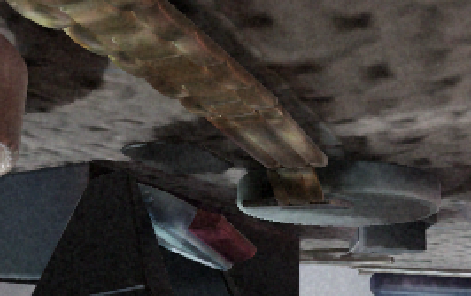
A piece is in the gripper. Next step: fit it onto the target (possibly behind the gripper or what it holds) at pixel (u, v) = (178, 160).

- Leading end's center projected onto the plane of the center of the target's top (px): (181, 152)
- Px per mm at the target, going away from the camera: 1.0
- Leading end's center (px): (177, 210)
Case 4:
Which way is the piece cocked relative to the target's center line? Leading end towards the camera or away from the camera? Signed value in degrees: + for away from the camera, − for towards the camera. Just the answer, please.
+1.4
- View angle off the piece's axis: 79.8 deg
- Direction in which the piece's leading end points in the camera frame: [0.45, -0.87, 0.20]
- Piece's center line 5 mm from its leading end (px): (168, 228)
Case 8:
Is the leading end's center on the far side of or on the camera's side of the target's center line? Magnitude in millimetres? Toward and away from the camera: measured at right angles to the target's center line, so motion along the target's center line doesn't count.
7.6 mm to the camera's side
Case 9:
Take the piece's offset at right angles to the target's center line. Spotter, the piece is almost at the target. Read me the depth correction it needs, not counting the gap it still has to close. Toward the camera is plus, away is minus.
-7.6 mm
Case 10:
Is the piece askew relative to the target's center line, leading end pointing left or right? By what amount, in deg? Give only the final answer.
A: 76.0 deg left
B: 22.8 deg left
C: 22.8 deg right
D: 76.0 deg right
C
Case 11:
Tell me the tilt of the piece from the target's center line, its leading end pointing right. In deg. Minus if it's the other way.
+22.8
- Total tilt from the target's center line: 22.9 deg
